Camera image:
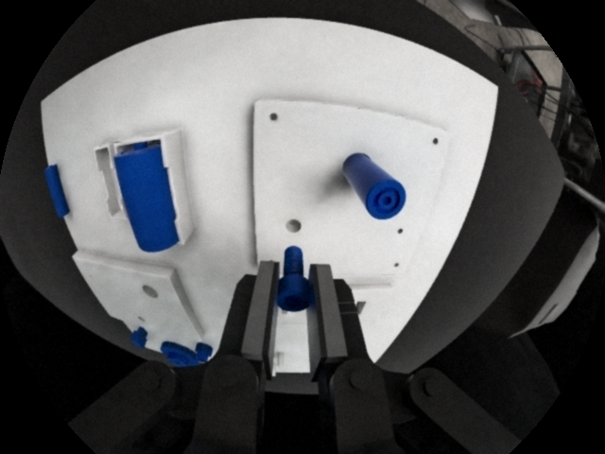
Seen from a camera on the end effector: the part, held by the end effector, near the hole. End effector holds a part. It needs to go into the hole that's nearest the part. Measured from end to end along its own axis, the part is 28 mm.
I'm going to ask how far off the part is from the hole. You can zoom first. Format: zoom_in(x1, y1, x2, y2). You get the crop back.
zoom_in(210, 180, 360, 330)
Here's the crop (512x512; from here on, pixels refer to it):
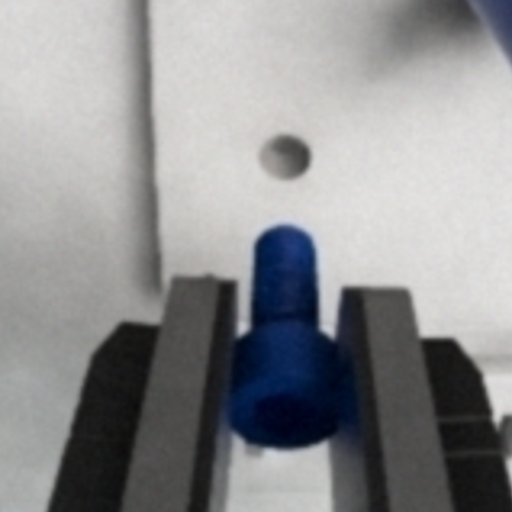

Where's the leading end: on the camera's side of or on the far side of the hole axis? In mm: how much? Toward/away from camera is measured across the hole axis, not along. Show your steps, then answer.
Leading end at [285, 249], hole at [284, 158]
Gap along the axis ≈ 31.5 mm
Pushed straight in, it lands at [286, 133]
Its miss has a component of 25.2 px towards the camera
Scale that way ≈ 5.04 px/mm
Offset = 25.2 / 5.04 = 5.0 mm
Answer: Camera's side, 5.0 mm

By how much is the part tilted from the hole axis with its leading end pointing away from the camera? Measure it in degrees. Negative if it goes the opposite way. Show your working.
If it were straight, the part would be seen about 39° from end-on
It's seen about 38° from end-on
Its rear end leans 39 - 38 = 1° towards the camera, so its leading end points away from the camera
Answer: 1

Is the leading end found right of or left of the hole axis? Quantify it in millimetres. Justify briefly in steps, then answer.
Leading end at [285, 249], hole at [284, 158]
Gap along the axis ≈ 31.5 mm
Pushed straight in, it lands at [286, 133]
Its miss has a component of 1.6 px right
Scale that way ≈ 5.84 px/mm
Offset = 1.6 / 5.84 = 0.3 mm
Answer: Right, 0.3 mm

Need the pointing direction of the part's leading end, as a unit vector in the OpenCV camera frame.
[-0.03, -0.52, 0.85]

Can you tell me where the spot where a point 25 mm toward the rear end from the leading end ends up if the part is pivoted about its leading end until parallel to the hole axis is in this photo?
[284, 394]

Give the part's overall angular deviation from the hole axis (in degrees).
0°
